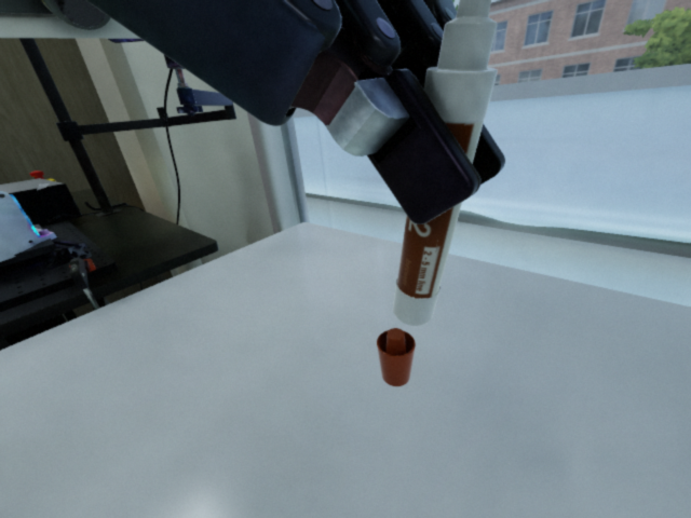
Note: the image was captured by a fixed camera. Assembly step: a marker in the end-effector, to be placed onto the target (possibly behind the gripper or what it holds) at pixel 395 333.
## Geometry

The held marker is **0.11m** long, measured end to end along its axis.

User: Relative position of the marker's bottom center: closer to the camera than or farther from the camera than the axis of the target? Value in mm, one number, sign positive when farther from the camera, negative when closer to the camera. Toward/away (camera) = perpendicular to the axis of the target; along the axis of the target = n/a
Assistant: -2.6
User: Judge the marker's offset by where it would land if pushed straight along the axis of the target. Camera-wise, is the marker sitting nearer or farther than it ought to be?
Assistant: nearer
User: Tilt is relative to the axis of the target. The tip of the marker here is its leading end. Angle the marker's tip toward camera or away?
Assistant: toward
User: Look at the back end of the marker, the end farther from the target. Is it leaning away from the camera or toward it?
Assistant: Toward it
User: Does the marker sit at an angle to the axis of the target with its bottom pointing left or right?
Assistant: left
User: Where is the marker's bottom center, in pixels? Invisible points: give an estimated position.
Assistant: (412, 311)
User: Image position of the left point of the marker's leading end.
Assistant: (392, 308)
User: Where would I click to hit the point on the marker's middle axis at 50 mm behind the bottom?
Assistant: (431, 211)
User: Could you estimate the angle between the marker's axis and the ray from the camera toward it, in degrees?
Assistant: 43.4°
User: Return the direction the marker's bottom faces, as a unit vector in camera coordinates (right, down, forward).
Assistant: [0.01, 0.79, 0.61]
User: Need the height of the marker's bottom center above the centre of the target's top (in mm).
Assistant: 15.8 mm
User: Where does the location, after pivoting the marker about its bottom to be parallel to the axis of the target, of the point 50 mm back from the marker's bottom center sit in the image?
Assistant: (415, 201)
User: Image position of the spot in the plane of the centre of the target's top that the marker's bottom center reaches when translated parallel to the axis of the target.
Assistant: (411, 338)
